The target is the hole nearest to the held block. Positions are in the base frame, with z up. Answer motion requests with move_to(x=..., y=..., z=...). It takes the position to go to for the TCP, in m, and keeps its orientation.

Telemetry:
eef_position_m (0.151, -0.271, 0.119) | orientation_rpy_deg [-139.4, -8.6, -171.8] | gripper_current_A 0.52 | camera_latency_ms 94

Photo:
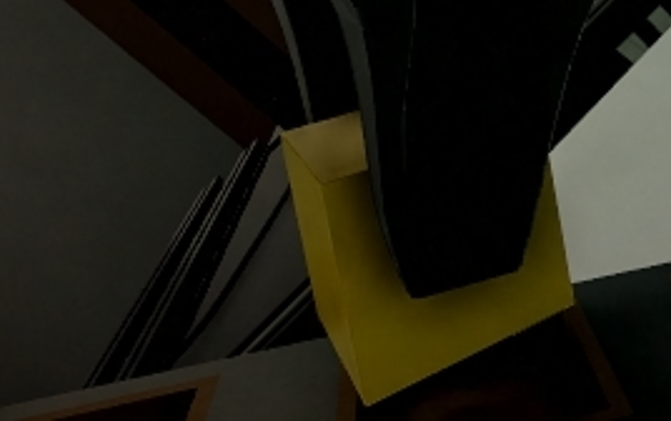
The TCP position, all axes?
(0.151, -0.271, 0.119)
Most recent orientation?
[-139.4, -8.6, -171.8]
